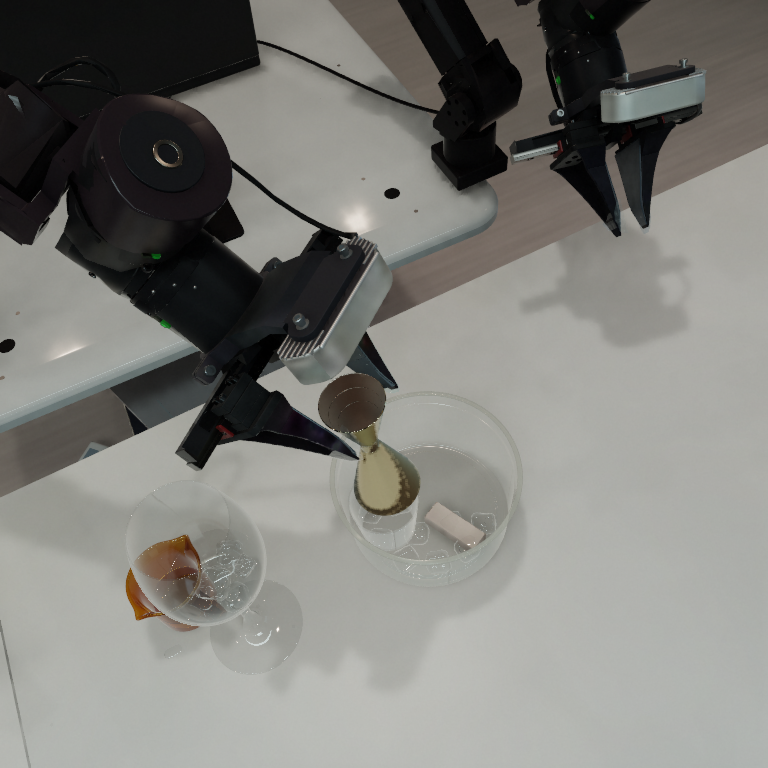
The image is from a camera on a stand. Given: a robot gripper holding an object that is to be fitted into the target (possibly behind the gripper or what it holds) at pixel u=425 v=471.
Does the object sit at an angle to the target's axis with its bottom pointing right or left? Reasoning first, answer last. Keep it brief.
Bottom at [387, 483]
50 mm back along its center line: [374, 454]
If it were straight, that would be at [381, 452]
The difference has a component of 7.0 px left
At about 1.4 px/mm, that's 7.0 / 1.4 = 5.0 mm
Its rear end leans asin(5.0 / 50) = 6° that way, so its bottom points right
=> Right

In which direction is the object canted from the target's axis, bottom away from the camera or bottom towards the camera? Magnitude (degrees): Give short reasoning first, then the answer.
If it were straight, the object would be seen about 27° from end-on
It's seen about 27° from end-on
Its rear end leans 27 - 27 = 0°
=> 0°

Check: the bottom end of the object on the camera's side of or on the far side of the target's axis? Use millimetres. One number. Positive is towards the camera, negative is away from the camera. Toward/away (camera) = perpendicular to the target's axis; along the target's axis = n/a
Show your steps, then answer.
Bottom at [387, 483], target at [425, 471]
Gap along the axis ≈ 10.8 mm
Pushed straight in, it lands at [388, 489]
Its miss has a component of 13.8 px towards the camera
Scale that way ≈ 1.15 px/mm
Offset = 13.8 / 1.15 = 12.0 mm
=> 12.0
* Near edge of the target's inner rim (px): [438, 558]
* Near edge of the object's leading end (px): [390, 515]
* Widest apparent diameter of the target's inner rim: 183 px
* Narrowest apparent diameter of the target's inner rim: 163 px
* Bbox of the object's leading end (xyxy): [353, 453, 420, 515]
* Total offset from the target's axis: 33.0 mm
